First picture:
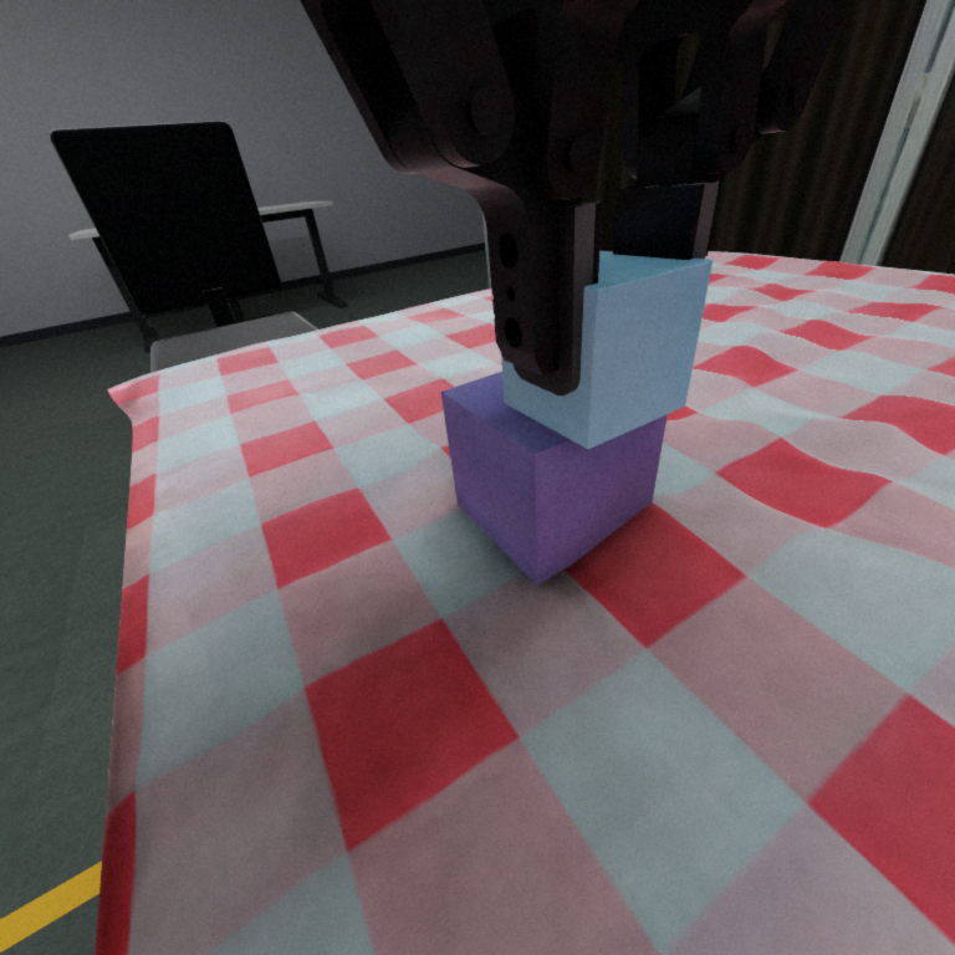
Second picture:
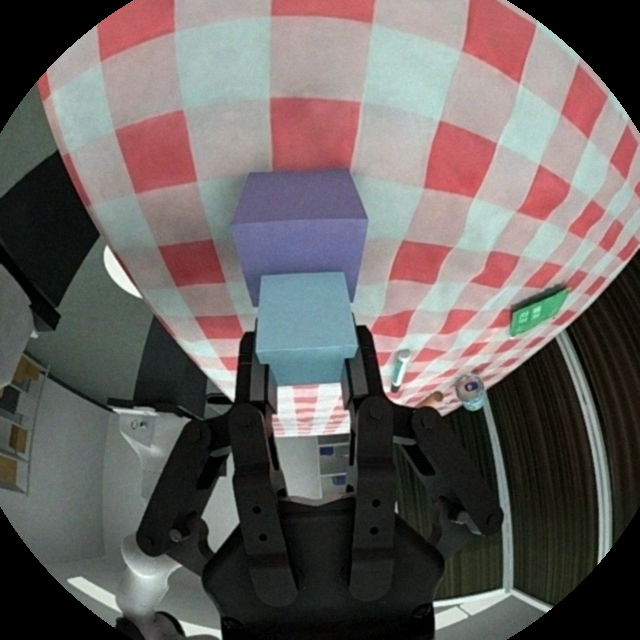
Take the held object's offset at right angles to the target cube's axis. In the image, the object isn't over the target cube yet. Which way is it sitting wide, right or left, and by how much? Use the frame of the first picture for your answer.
Right, 12.2 mm

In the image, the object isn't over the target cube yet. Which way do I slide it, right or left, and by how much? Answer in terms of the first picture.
Left, 12.2 mm

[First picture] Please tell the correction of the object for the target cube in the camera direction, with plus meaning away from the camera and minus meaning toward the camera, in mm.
+12.7 mm

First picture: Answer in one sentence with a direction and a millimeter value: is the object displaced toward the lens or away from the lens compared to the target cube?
It is displaced 12.7 mm toward the lens.
